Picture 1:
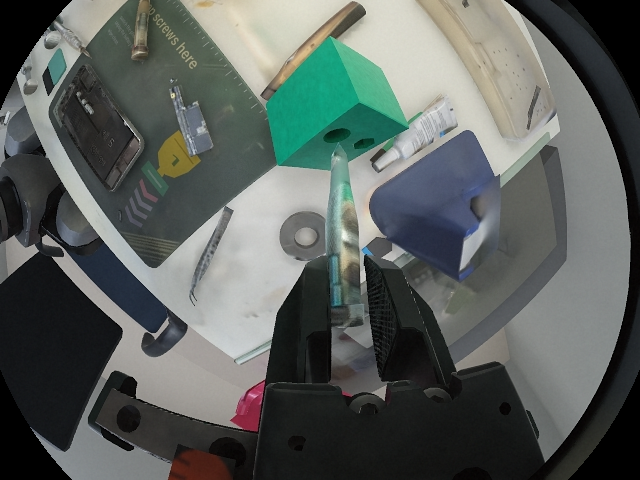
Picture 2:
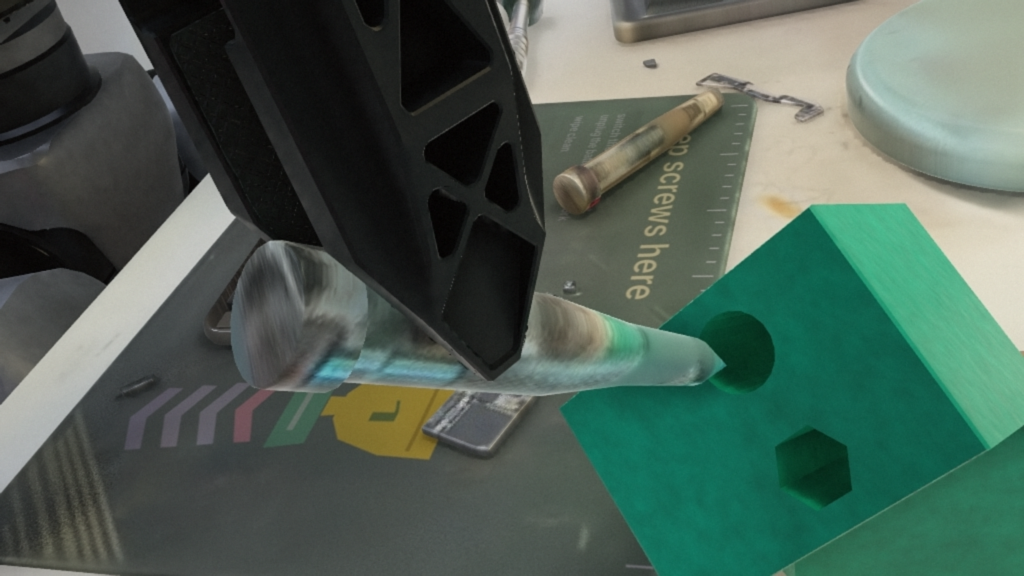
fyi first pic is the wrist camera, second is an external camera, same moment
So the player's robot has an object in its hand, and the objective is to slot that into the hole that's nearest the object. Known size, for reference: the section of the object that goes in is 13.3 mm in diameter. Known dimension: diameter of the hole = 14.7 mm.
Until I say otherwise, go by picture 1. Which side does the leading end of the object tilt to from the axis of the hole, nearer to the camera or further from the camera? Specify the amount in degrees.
Further, 10 degrees
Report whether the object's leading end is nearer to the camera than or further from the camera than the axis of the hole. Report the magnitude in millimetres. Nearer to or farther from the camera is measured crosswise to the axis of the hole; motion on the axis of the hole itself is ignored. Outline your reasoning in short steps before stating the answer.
Picture 1: leading end at (338, 142), hole at (336, 136)
Picture 2: leading end at (726, 365), hole at (735, 352)
Let g be the gap along the axis, d the offset away from picture 1's camera, and s the offset to the right in picture 1
s ≈ -0.2 mm
In picture 1 it looks 3.5 mm out along the axis: 0.88 g + 0.47 d = 3.5
In picture 2 it looks 1.8 mm across the axis (down is positive): 0.96 d + 0.29 s = 1.8
Solving: g = 2.9 mm, d = 1.9 mm
So: Further, 1.9 mm
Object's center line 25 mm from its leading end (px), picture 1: (340, 184)
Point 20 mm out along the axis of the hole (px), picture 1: (347, 170)
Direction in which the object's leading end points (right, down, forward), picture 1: [-0.01, -0.98, 0.22]
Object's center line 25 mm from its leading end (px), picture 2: (629, 354)
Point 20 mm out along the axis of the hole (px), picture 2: (680, 366)
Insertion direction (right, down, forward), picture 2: [0.61, -0.07, 0.79]
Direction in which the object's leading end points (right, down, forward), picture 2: [0.75, 0.12, 0.65]
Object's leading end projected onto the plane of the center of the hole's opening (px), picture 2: (734, 363)
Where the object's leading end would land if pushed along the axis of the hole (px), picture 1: (337, 137)
